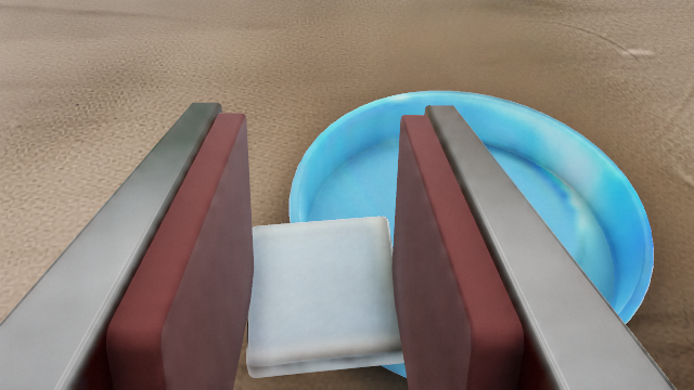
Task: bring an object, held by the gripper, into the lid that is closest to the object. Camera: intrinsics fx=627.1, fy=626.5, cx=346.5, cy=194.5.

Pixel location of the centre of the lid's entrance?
(468, 202)

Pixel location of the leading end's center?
(324, 296)

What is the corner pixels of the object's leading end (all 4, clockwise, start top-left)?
(251, 235), (386, 228), (408, 368), (248, 379)

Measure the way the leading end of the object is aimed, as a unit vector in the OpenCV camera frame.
[-0.02, 0.67, 0.74]

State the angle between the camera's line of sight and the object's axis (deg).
33

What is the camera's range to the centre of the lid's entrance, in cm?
12.2 cm

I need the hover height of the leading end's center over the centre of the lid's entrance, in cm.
1.94

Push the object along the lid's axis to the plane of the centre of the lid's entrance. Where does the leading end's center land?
(324, 364)

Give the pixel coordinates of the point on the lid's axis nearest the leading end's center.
(487, 126)

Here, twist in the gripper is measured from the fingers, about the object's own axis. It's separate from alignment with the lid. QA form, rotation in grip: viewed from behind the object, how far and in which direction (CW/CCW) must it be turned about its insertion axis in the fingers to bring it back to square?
4° CW

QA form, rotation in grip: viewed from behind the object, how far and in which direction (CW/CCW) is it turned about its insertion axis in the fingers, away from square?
4° CCW

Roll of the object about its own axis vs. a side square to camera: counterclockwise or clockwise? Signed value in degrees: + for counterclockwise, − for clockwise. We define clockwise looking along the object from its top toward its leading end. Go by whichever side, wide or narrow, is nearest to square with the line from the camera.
3

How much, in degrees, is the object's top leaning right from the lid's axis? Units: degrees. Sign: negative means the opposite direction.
0

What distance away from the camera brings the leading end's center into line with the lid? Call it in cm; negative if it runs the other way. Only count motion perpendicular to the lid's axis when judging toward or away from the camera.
3.83

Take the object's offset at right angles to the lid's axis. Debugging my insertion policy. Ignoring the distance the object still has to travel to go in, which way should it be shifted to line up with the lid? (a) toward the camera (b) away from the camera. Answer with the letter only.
b
